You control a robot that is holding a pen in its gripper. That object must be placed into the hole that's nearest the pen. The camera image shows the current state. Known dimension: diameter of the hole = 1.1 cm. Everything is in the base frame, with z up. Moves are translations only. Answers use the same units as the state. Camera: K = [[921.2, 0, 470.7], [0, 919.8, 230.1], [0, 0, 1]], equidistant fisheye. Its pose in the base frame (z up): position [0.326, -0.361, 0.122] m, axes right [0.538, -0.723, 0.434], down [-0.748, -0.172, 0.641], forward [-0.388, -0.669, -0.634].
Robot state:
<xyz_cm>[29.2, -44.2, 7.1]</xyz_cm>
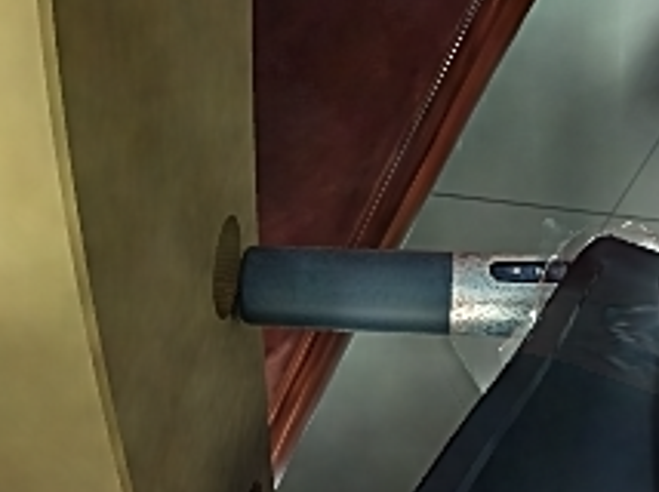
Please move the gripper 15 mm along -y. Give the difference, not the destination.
[0.0, -1.5, 0.0]
